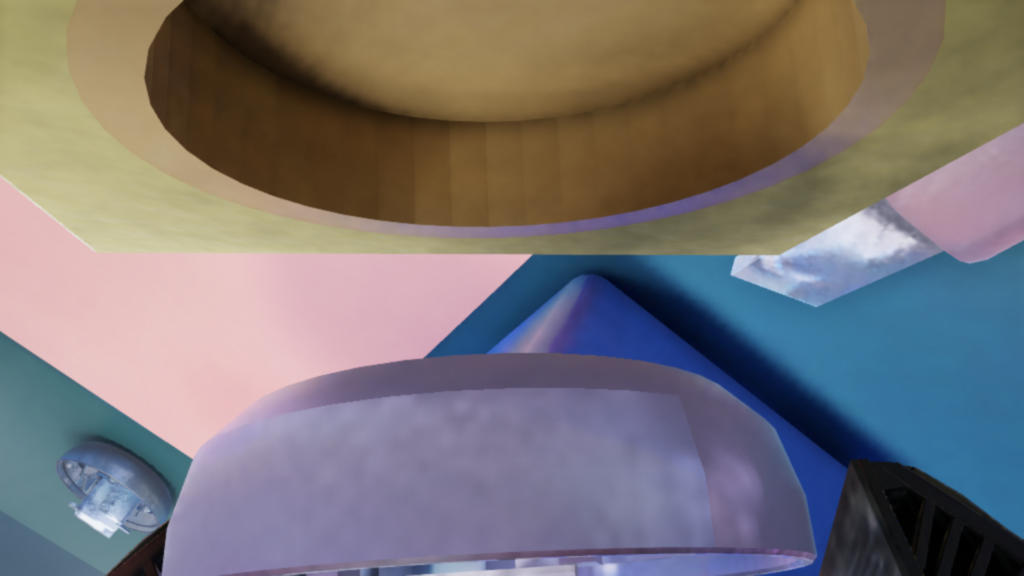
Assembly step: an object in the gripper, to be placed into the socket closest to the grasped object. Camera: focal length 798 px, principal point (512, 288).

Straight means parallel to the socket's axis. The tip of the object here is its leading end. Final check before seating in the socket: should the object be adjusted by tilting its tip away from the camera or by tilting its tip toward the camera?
It should be adjusted by tilting its tip 10° toward the camera.
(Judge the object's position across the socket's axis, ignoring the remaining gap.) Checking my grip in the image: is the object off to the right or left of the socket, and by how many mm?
Left, 3.4 mm
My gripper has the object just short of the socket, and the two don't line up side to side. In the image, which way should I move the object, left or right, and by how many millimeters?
Right, 3.4 mm
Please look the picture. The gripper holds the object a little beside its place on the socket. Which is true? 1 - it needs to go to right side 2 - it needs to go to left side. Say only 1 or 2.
1
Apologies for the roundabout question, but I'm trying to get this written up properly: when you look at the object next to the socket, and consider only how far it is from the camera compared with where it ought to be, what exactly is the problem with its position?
It's too far from the camera
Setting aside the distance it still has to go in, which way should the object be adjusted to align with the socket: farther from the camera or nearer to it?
Nearer
